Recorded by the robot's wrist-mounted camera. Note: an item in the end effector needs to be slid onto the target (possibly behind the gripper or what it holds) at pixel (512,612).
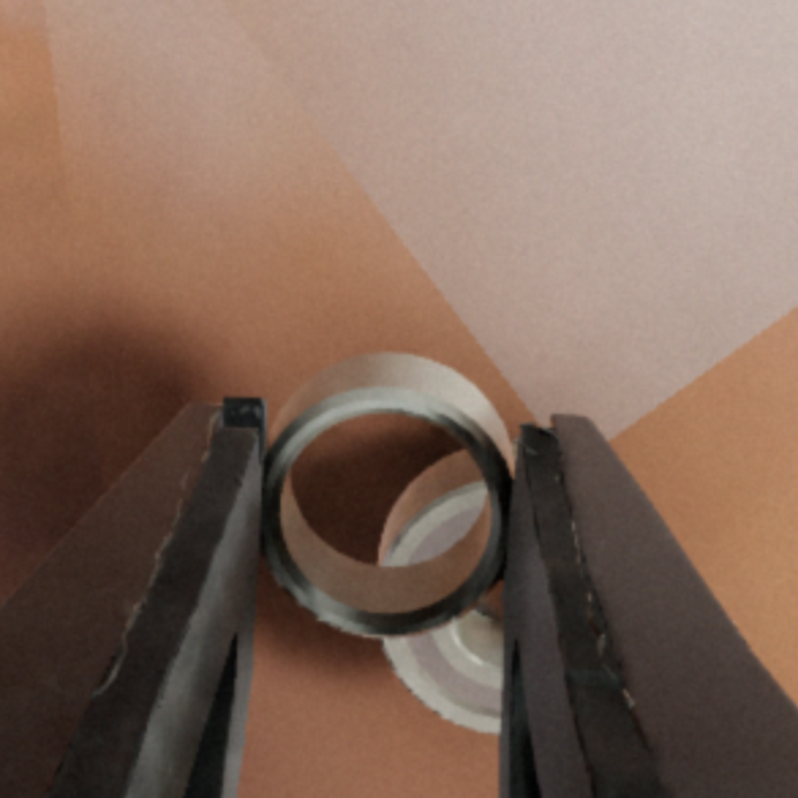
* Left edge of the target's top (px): [373, 616]
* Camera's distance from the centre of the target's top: 12.3 cm
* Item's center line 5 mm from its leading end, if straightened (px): [387, 503]
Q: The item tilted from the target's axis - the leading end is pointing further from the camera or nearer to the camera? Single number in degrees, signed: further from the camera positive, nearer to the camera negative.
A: 0
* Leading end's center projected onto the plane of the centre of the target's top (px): [392, 411]
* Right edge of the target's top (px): [651, 609]
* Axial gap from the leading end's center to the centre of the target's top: 9.3 mm
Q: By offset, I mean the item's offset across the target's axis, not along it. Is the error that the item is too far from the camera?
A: No
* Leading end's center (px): [389, 468]
